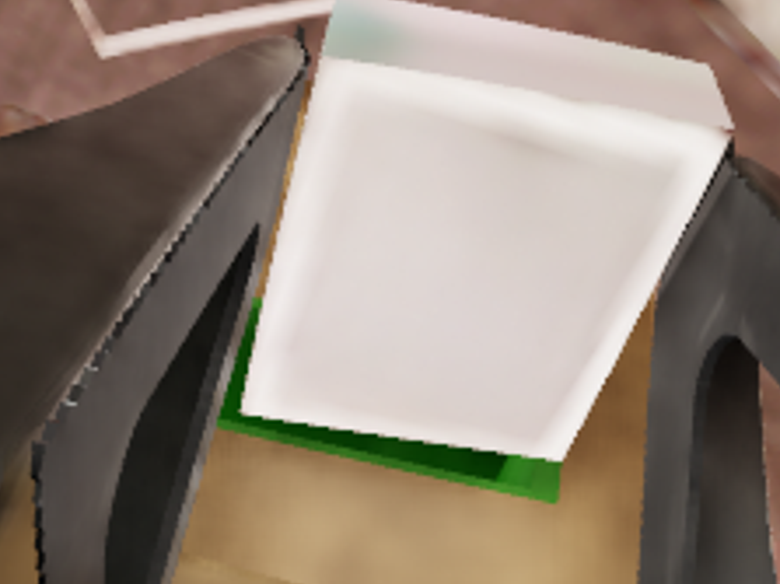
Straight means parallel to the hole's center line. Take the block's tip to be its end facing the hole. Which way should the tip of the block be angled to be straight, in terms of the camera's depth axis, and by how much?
Away from the camera, 4°

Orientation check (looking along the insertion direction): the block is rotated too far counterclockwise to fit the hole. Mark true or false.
True

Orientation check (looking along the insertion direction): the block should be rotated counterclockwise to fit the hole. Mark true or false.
False

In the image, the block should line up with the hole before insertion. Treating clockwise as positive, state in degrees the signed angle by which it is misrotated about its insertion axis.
-6°

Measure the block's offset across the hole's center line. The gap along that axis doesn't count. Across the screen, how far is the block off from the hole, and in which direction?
3.3 mm to the right

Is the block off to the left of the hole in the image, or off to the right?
It's off to the right.
